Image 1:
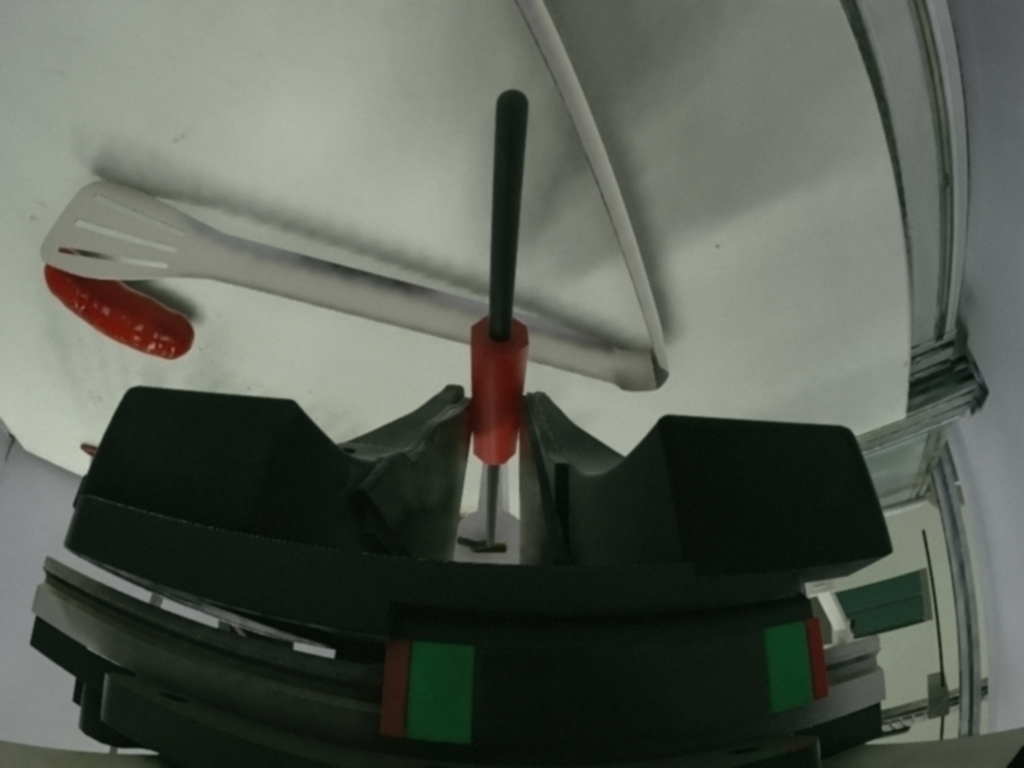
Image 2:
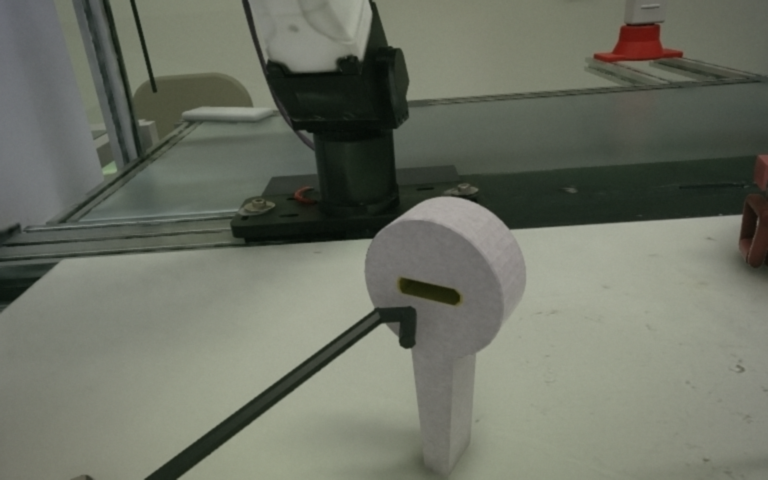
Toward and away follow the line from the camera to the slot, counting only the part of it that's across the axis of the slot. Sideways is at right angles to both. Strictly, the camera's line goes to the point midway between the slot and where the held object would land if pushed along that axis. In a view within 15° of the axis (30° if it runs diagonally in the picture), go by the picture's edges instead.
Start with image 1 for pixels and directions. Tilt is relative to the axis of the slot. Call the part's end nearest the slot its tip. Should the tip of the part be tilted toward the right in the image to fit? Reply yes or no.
yes

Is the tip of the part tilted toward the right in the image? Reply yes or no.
no

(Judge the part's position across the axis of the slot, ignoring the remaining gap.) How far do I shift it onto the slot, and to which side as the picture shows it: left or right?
3 mm to the right

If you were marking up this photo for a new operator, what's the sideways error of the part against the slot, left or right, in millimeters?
Left, 3 mm

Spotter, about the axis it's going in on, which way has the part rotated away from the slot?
Counterclockwise

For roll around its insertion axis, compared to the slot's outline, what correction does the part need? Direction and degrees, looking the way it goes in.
Clockwise 5.0°

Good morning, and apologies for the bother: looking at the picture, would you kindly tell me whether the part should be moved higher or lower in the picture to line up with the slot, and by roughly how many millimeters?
Higher, by 2 mm

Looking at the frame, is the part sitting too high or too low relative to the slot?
Too low

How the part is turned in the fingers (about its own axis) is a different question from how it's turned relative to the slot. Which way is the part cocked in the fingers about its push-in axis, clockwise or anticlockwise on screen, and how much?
anticlockwise, 5.4°

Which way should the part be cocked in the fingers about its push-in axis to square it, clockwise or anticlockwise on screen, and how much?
clockwise, 5.4°

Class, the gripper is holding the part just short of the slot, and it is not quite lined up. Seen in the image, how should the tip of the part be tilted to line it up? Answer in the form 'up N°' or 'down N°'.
up 8.2°

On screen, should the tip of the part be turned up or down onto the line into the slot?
up

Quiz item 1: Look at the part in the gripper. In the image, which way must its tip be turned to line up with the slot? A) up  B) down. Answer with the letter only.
A
